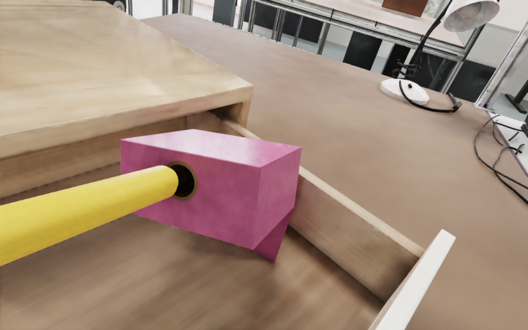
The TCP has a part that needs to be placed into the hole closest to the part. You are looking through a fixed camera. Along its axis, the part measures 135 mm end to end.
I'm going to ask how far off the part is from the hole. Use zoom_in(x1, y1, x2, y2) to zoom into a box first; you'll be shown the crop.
zoom_in(60, 120, 210, 270)
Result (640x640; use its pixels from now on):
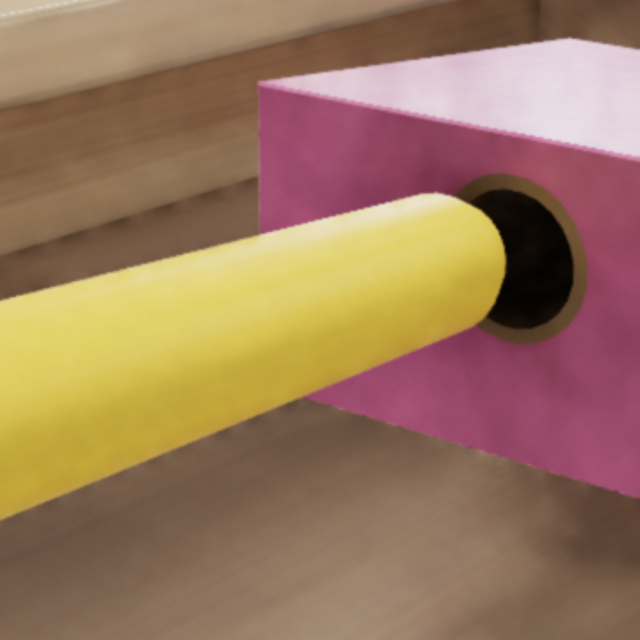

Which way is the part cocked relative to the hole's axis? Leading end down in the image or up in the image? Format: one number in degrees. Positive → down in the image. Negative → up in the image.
+1

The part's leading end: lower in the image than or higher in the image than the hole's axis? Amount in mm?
2.3 mm higher

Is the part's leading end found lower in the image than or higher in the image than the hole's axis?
higher

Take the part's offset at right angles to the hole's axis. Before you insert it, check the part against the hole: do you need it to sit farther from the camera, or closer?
Closer
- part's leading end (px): (460, 255)
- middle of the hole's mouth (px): (511, 260)
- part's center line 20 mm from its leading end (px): (316, 303)
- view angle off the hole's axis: 40°
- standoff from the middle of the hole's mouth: 3.9 mm
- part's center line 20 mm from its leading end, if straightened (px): (315, 305)
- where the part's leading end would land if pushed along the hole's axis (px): (484, 247)
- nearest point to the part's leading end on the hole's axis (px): (488, 269)
